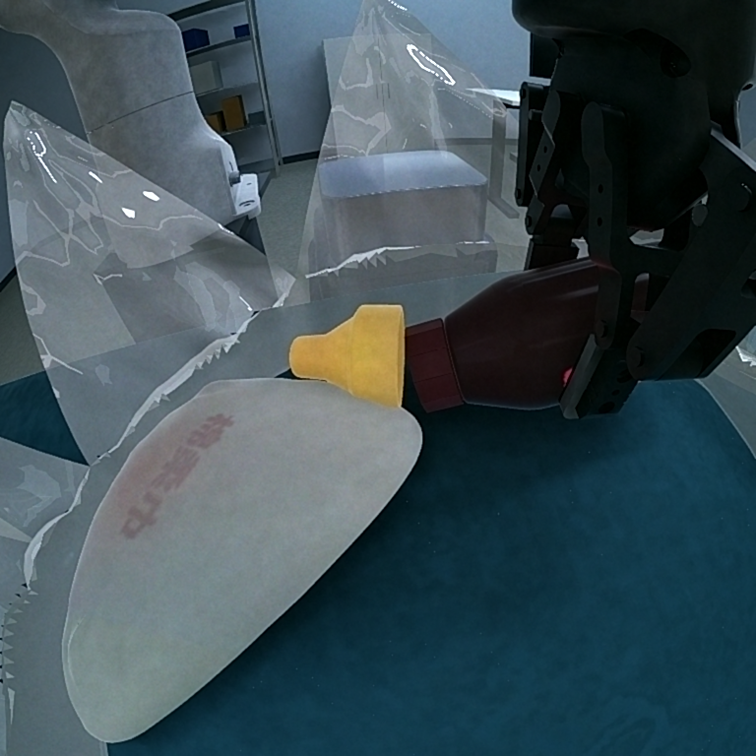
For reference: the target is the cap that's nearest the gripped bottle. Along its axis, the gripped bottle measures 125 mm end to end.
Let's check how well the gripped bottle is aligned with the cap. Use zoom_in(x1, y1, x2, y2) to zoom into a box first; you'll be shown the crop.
zoom_in(350, 230, 630, 510)
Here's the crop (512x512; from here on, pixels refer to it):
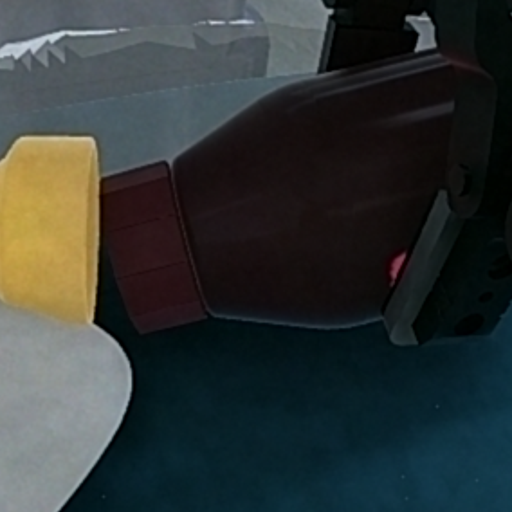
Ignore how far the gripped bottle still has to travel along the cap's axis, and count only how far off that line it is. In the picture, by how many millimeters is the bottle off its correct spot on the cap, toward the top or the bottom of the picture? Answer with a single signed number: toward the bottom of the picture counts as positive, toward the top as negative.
+4 mm
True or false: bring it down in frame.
False
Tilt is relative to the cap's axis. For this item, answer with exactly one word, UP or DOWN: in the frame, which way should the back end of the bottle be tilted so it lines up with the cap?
DOWN
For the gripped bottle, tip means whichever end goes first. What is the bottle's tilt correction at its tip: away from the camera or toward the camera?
The tip needs 8° toward the camera.
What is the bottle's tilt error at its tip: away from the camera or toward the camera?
The tip is off by 8° away from the camera.
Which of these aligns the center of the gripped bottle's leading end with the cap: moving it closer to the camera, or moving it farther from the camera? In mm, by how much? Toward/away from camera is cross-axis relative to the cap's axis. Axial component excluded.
Can't tell exactly from this view: probably between 17 mm closer and 7 mm farther. A closer look or another angle would help.
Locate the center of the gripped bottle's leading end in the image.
[123, 255]
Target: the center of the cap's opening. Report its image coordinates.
[92, 235]
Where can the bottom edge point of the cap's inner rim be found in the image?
[90, 322]
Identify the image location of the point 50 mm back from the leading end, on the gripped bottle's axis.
[335, 201]
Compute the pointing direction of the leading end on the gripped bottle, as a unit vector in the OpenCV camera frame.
[-0.93, 0.24, 0.26]
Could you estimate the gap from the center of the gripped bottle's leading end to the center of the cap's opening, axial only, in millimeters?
7 mm
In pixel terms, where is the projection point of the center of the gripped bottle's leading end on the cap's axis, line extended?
[123, 235]
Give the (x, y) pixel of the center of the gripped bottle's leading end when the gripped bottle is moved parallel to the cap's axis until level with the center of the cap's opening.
[94, 255]
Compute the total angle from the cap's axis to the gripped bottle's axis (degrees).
18°
